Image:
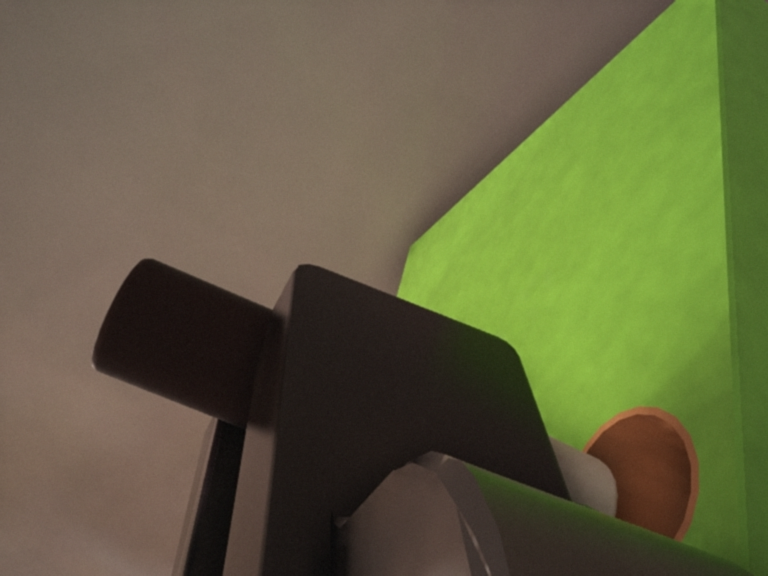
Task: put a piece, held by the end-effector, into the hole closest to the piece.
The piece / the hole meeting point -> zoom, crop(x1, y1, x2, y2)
crop(480, 280, 740, 540)
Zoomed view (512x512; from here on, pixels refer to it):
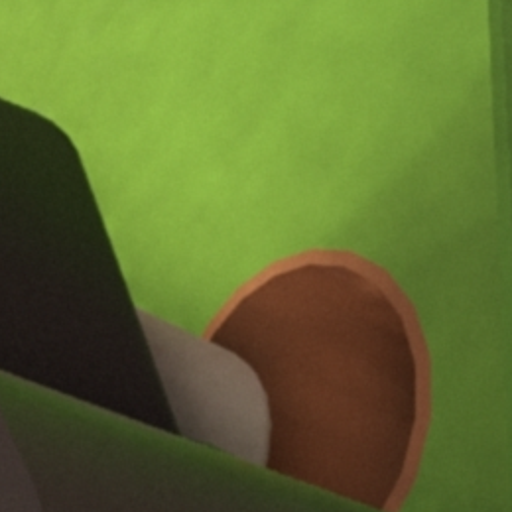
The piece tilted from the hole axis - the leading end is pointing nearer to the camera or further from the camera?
nearer
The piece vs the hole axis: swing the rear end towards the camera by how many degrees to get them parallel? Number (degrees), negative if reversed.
+4
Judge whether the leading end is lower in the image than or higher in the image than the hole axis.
lower
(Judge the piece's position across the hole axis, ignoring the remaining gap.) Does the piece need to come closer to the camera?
Yes.
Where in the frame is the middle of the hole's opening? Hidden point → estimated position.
(284, 417)
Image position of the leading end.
(205, 458)
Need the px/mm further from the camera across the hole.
14.8
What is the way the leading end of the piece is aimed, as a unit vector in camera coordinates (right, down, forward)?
[0.88, 0.44, 0.20]
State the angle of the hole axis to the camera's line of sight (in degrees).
50
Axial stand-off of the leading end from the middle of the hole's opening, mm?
2.9 mm
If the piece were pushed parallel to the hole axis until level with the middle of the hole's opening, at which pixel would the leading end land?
(253, 479)
